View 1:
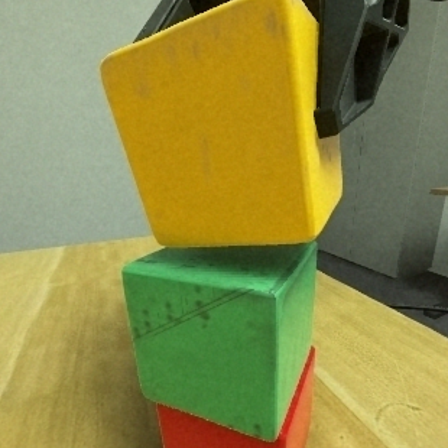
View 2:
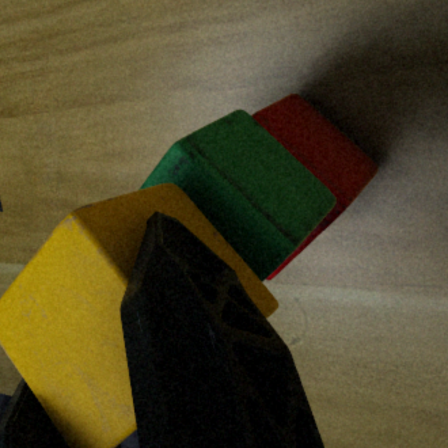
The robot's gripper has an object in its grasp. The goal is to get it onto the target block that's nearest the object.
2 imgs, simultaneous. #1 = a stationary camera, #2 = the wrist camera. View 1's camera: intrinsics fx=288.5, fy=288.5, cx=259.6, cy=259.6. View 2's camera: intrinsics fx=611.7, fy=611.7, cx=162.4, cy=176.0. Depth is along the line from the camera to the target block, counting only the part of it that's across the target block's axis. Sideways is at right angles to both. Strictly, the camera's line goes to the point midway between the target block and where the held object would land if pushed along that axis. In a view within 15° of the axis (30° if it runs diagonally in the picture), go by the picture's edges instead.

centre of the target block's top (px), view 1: (231, 250)
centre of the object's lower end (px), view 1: (259, 220)
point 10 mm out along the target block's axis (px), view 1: (229, 214)
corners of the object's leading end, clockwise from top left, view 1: (154, 250), (229, 207), (344, 196), (316, 245)
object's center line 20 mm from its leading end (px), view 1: (245, 143)
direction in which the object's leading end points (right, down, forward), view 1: [0.18, 0.91, 0.38]
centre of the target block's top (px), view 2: (188, 244)
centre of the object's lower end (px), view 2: (178, 286)
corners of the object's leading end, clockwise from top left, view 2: (175, 177), (283, 304), (182, 390), (92, 272)
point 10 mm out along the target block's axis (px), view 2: (168, 260)
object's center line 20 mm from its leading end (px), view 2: (134, 312)
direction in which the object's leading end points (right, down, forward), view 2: [0.53, -0.14, 0.83]
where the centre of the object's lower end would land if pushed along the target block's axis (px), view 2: (193, 274)
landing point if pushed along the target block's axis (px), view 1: (259, 246)

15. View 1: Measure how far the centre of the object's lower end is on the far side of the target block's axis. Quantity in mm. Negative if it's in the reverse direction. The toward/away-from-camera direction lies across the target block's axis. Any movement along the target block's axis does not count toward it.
+3.2

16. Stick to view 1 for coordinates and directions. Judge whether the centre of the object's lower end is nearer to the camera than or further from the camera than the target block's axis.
further

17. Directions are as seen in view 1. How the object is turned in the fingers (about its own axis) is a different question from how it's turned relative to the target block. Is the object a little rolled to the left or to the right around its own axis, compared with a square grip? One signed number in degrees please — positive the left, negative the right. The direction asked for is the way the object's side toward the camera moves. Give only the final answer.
-0.5

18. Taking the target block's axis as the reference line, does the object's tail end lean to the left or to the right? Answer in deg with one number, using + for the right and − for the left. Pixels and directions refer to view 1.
-9.8

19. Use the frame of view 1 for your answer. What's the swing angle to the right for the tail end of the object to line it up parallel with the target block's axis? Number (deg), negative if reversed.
+9.8

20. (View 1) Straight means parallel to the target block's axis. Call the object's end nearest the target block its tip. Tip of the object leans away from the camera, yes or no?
Yes

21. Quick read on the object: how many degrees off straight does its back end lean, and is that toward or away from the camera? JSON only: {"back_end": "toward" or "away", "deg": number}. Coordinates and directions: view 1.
{"back_end": "toward", "deg": 2.3}

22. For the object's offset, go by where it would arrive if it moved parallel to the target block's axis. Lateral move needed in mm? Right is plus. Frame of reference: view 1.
-8.0 mm

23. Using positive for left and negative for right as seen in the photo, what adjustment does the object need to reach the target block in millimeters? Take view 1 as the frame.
+8.0 mm

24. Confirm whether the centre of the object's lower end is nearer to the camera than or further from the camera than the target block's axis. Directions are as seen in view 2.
further

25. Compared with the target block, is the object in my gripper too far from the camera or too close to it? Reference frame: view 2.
It's too far from the camera.
